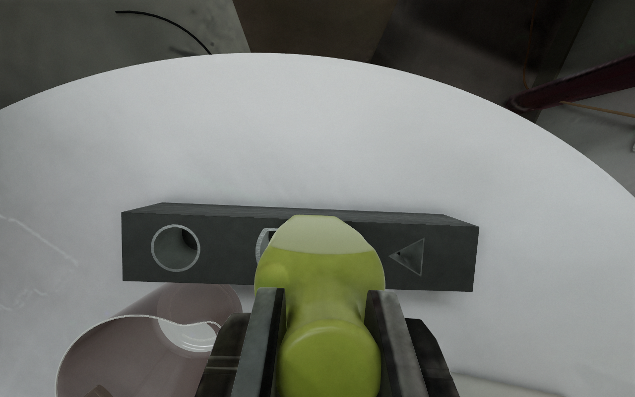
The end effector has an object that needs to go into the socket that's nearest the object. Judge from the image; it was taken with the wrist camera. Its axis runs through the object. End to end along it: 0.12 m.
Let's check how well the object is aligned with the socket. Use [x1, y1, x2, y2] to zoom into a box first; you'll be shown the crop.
[170, 67, 500, 397]
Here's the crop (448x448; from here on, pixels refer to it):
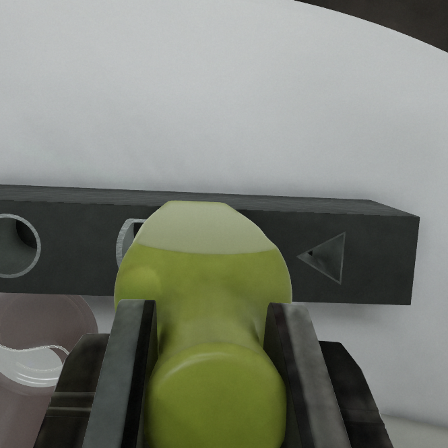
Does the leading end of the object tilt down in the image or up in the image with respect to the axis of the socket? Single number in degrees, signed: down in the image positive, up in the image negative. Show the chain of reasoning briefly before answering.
Leading end at x=195, y=226
50 mm back along its center line: x=200, y=262
If it were straight, that would be at x=199, y=261
The difference has a component of 0.6 px down in the image
At about 3.1 px/mm, that's 0.6 / 3.1 = 0.2 mm
Its tail end leans asin(0.2 / 50) = 0° that way
Final answer: 0
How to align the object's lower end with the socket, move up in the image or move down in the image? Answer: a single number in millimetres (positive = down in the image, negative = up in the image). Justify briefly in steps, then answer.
Leading end at x=195, y=226, socket at x=170, y=252
Gap along the axis ≈ 2.1 mm
Pushed straight in, it lands at x=195, y=225
Its miss has a component of 26.7 px up in the image
Scale that way ≈ 2.2 px/mm
Offset = 26.7 / 2.2 = 12.1 mm
Final answer: 12.1
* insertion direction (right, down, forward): [-0.04, -0.10, 0.99]
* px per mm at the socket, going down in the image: 2.2
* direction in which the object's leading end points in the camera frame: [-0.04, -0.11, 0.99]
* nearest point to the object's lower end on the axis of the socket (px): x=169, y=253
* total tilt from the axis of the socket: 0 degrees
